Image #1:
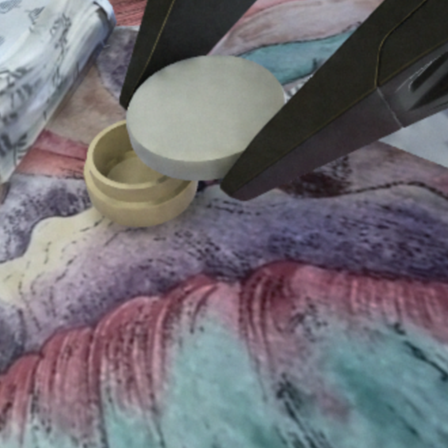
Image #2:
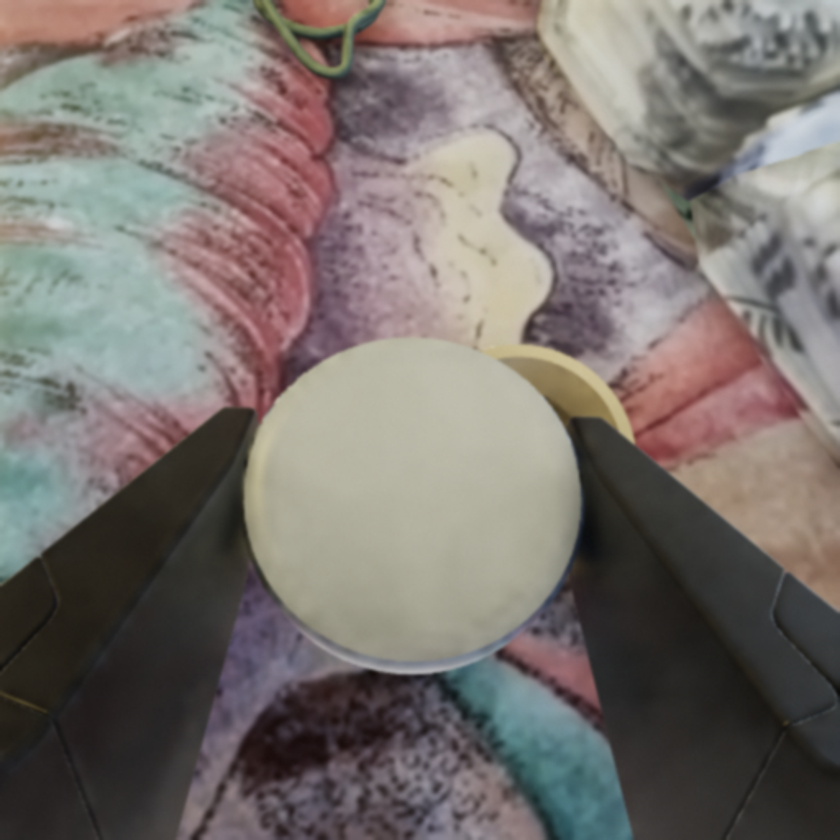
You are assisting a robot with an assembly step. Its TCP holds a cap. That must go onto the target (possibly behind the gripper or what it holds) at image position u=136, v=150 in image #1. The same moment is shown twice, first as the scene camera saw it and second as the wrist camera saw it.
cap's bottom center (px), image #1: (201, 124)
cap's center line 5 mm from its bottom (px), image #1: (200, 111)
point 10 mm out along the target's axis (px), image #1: (132, 128)
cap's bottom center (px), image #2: (411, 506)
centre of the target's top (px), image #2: (524, 450)
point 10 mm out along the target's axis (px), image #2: (539, 434)
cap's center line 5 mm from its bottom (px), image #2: (413, 494)
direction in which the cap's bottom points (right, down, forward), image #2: [-0.04, 0.38, 0.92]
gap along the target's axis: 16 mm
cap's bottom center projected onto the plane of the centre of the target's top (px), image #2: (404, 524)
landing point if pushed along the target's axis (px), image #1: (200, 163)

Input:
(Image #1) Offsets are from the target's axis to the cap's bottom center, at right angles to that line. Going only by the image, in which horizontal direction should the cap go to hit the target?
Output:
Leftward

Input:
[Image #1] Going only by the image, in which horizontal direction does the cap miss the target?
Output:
Rightward

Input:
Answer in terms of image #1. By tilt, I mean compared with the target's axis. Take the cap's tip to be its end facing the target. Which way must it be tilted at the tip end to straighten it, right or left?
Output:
left

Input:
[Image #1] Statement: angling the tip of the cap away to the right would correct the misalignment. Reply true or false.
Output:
false

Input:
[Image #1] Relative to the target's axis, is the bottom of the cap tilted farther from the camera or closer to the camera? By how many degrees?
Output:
6 degrees farther

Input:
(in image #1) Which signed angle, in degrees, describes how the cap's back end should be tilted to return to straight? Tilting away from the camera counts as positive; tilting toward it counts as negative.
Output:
+6°

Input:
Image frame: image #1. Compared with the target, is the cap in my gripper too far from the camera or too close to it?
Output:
It's too close to the camera.

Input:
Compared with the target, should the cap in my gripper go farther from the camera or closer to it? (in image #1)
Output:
It should go farther from the camera.

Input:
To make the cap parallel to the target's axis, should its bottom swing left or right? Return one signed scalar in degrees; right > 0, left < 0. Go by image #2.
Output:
-2

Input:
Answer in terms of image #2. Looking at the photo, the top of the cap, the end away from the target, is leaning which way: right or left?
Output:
left
